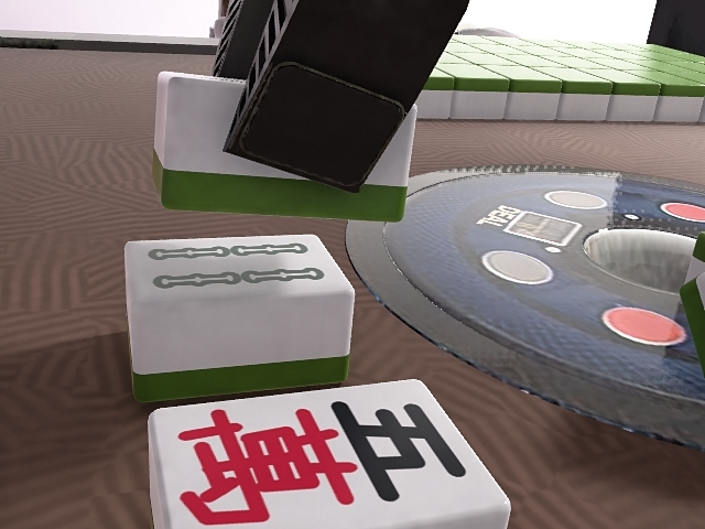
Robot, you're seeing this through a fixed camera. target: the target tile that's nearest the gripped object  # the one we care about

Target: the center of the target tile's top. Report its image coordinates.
(235,263)
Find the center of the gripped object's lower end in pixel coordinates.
(272,201)
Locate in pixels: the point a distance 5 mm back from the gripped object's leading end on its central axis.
(274,179)
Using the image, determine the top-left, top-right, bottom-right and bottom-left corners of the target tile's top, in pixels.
(123,238), (317,231), (358,290), (130,304)
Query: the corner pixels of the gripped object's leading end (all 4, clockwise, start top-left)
(151,180), (354,194), (405,224), (161,211)
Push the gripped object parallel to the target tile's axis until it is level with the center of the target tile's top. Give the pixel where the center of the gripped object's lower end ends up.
(268,276)
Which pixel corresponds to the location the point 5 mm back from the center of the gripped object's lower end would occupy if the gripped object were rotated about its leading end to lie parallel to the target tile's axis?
(272,179)
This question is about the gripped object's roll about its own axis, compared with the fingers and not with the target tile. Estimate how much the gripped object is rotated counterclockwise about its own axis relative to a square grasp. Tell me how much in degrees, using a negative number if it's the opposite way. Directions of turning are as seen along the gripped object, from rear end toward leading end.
0
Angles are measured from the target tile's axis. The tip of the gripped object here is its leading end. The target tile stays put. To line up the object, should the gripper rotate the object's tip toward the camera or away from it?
Rotate the tip 10° away from the camera.
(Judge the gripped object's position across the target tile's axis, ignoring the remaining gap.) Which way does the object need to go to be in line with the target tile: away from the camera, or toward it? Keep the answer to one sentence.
It needs to go away from the camera.
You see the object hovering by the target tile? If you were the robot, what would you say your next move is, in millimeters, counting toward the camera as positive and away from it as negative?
-6.9 mm
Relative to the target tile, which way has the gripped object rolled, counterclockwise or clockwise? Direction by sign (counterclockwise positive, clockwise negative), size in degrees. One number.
-1
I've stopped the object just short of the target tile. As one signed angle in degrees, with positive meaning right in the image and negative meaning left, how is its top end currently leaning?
3°
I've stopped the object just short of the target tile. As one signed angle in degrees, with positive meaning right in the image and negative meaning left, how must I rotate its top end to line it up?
-3°
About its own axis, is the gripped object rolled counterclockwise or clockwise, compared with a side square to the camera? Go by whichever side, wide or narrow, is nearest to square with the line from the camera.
counterclockwise
